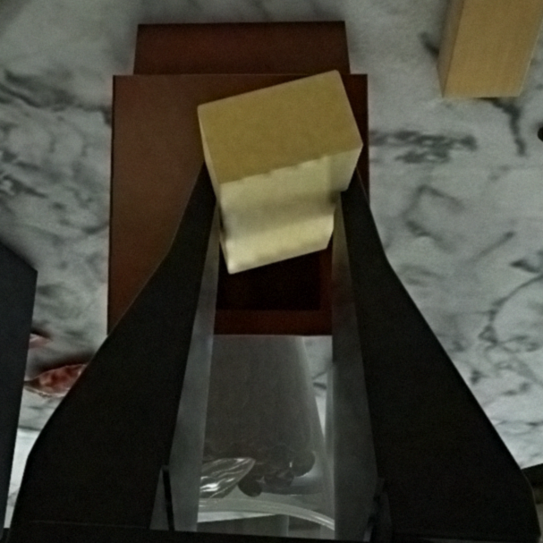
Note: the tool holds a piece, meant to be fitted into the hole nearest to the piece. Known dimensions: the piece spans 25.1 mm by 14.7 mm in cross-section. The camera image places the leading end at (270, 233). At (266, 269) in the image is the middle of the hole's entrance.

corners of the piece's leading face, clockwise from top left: (213, 219), (310, 193), (327, 248), (229, 275)
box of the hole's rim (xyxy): [205, 228, 328, 310]
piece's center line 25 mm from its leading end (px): (272, 206)
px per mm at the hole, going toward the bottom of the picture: 4.0
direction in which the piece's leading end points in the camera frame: [0.03, 0.30, 0.95]

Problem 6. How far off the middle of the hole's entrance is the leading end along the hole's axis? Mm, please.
Can't tell exactly when looking along the axis: about 0 to 13 mm. A side view would help.
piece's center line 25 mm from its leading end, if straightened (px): (272, 223)
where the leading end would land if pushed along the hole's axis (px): (269, 235)

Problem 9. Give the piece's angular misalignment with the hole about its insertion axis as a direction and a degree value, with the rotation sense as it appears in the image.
anticlockwise 15 deg

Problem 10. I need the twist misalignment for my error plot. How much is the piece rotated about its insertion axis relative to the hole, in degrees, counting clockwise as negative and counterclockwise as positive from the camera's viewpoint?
15°

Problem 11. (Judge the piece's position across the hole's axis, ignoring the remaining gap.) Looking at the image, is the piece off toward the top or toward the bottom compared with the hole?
It's off toward the top of the image.

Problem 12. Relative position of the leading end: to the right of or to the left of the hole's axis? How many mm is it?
right, 1 mm

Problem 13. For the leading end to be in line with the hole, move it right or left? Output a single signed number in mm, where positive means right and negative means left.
-1

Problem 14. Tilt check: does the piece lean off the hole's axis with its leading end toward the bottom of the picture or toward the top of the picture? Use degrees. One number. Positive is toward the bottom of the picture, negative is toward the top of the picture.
9

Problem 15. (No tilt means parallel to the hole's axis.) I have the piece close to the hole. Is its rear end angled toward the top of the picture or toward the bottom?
Top

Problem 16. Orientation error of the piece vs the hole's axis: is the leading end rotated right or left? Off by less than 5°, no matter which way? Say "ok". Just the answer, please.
ok

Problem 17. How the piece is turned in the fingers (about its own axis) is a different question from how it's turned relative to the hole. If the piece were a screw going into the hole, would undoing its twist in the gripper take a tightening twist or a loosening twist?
It would take a tightening twist of 18 degrees.
